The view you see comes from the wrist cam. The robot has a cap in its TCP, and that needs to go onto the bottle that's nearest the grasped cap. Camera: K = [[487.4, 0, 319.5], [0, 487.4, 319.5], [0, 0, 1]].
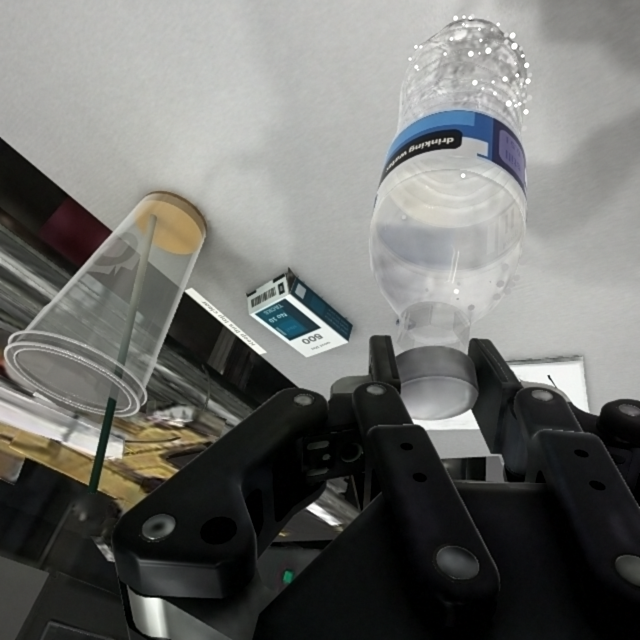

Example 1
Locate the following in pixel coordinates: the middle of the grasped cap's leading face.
(429, 369)

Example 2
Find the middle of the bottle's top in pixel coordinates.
(431, 344)

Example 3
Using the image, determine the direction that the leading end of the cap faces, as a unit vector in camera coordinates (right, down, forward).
[0.05, -0.78, 0.62]

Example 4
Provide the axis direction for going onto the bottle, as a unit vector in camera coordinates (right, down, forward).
[0.23, -0.78, 0.58]

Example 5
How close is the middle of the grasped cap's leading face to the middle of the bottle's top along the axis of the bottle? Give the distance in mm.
8.3 mm

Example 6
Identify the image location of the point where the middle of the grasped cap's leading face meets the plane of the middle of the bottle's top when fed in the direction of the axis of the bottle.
(431, 349)

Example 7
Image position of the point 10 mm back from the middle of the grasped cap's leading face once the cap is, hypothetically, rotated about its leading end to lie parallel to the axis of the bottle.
(425, 395)

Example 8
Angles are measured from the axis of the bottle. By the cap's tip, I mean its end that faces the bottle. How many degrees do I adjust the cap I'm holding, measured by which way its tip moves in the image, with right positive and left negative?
11°

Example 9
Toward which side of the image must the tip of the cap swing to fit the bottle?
Right

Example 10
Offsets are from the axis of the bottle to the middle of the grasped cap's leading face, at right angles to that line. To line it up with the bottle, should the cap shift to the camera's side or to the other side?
the camera's side

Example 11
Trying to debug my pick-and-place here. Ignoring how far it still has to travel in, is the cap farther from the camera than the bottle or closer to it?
Farther

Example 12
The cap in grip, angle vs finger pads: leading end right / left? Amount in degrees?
0 deg
